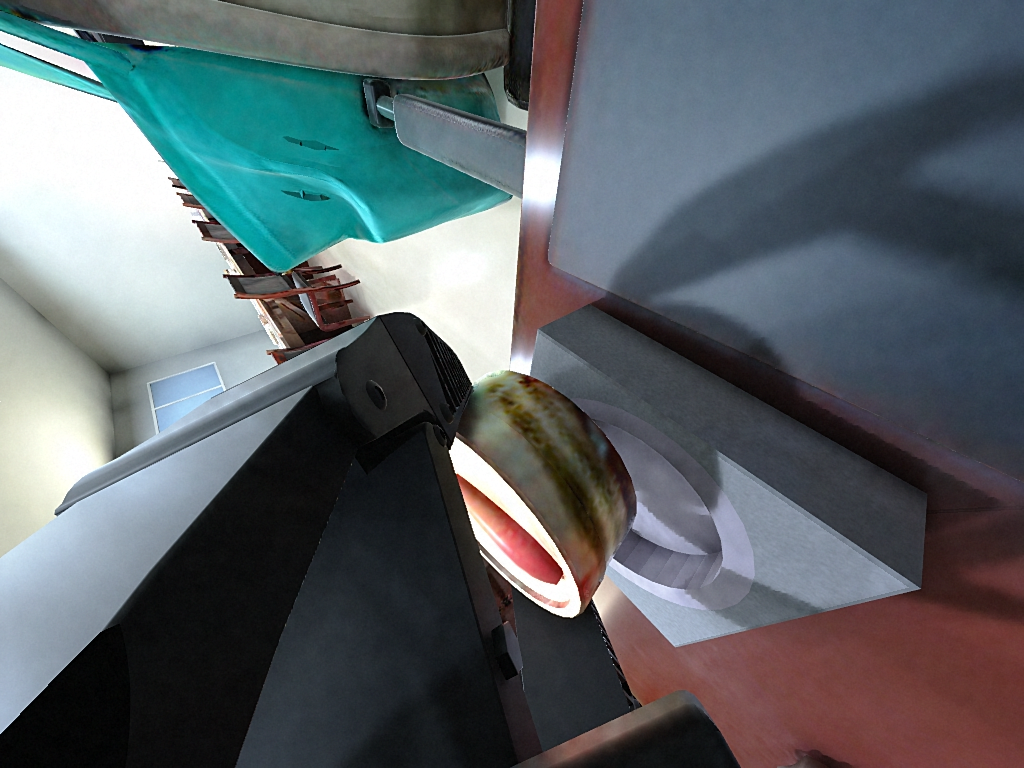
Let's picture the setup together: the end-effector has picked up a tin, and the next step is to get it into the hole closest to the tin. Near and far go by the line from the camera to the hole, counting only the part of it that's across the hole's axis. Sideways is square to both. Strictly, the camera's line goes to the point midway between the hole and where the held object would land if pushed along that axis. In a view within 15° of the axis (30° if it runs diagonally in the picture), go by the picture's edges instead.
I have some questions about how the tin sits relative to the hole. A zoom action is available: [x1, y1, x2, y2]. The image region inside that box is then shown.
[340, 220, 860, 740]
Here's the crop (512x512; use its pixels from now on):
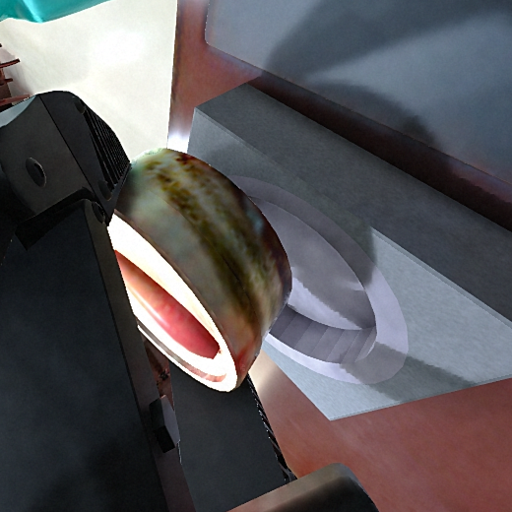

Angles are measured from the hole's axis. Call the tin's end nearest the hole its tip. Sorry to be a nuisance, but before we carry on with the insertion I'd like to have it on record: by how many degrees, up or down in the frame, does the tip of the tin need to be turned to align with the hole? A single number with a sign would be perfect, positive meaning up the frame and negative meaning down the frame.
-5.6°

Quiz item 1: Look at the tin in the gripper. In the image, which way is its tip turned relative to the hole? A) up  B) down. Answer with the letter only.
A
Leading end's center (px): (198, 232)
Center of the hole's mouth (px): (268, 277)
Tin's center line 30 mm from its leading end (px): (143, 287)
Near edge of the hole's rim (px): (326, 240)
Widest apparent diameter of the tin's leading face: 208 px
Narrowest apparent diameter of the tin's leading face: 101 px
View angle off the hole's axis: 57.5 degrees
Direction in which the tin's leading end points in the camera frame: [0.67, -0.50, 0.55]
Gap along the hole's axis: 16 mm
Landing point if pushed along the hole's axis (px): (224, 211)
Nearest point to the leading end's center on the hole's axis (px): (244, 303)
